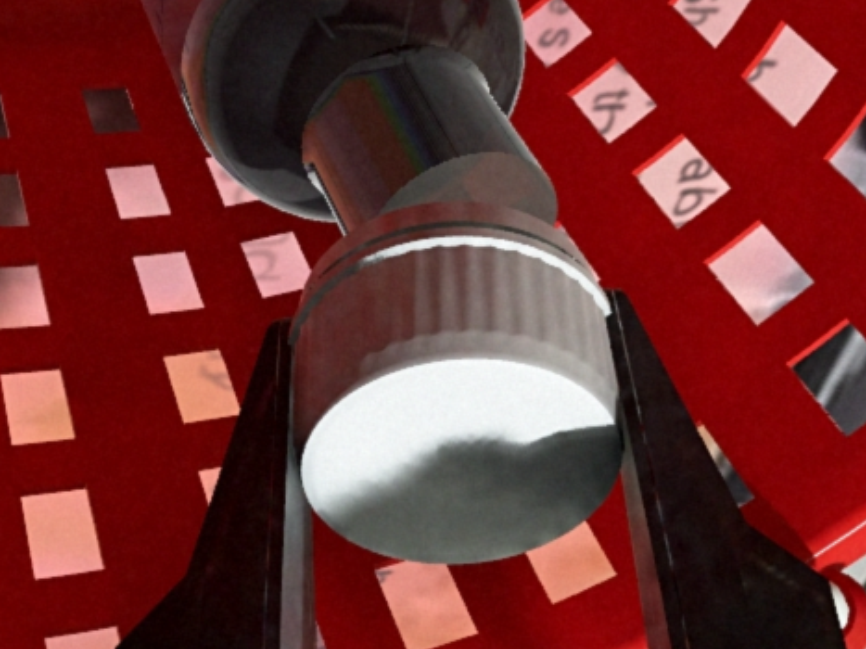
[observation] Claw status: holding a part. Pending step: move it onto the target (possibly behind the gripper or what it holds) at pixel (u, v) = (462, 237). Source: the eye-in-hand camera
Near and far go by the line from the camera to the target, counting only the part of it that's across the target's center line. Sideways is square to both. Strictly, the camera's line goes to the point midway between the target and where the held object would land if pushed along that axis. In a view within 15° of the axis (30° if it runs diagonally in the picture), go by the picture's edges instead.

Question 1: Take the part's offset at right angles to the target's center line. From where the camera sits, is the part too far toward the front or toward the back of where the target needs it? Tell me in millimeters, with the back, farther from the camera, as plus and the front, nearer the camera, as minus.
-5 mm
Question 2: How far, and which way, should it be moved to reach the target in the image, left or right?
5 mm right
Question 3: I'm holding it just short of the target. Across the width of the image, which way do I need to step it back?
To the right.
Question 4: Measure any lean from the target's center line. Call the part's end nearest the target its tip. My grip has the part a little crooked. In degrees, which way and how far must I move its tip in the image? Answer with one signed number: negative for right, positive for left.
17°
